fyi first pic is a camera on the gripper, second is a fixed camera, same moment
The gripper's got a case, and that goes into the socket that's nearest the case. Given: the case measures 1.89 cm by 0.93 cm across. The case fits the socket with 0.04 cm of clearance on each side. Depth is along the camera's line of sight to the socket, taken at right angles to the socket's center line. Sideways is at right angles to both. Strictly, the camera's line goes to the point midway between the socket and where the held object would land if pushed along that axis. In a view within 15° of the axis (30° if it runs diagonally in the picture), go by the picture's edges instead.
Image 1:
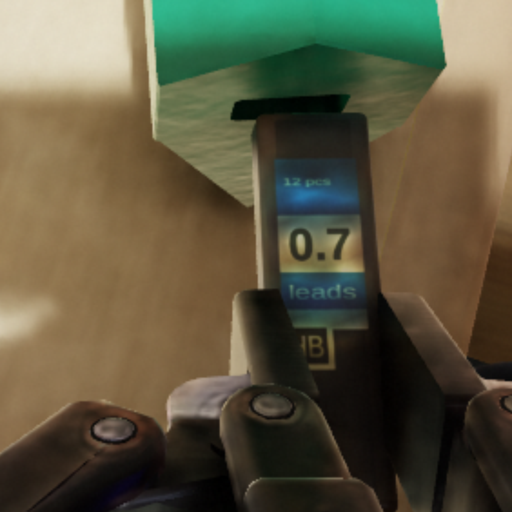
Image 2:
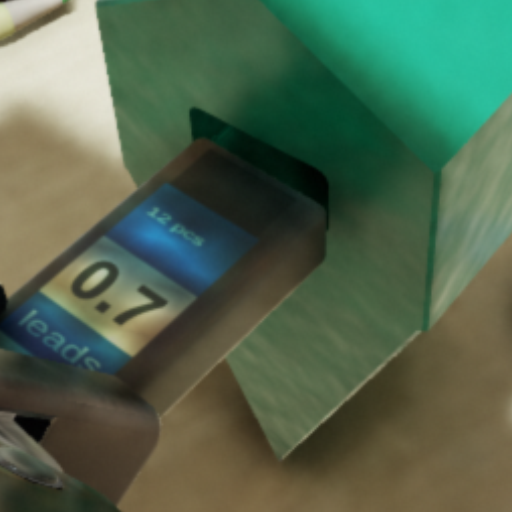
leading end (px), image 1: (307, 120)
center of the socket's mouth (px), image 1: (289, 107)
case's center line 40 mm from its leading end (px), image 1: (322, 351)
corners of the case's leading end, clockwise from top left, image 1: (256, 111), (368, 109), (356, 129), (249, 130)
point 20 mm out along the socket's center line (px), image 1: (300, 218)
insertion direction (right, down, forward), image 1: [-0.05, -0.96, 0.26]
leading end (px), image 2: (265, 194)
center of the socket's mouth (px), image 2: (258, 169)
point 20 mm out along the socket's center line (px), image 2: (144, 280)
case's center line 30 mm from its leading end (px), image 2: (77, 363)
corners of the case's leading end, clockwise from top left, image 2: (200, 128), (332, 204), (331, 260), (206, 184)
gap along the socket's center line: 0.3 cm
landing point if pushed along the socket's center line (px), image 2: (279, 180)
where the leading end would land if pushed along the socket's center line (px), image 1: (306, 106)
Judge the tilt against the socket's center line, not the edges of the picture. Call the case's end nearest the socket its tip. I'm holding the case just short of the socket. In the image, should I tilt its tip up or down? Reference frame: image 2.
Up
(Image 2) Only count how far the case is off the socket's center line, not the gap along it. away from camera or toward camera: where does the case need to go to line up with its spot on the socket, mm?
away from camera, 1 mm
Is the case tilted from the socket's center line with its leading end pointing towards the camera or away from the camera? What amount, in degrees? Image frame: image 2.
towards, 1°
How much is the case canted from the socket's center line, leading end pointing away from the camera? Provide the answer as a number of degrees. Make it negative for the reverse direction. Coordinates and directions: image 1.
+1
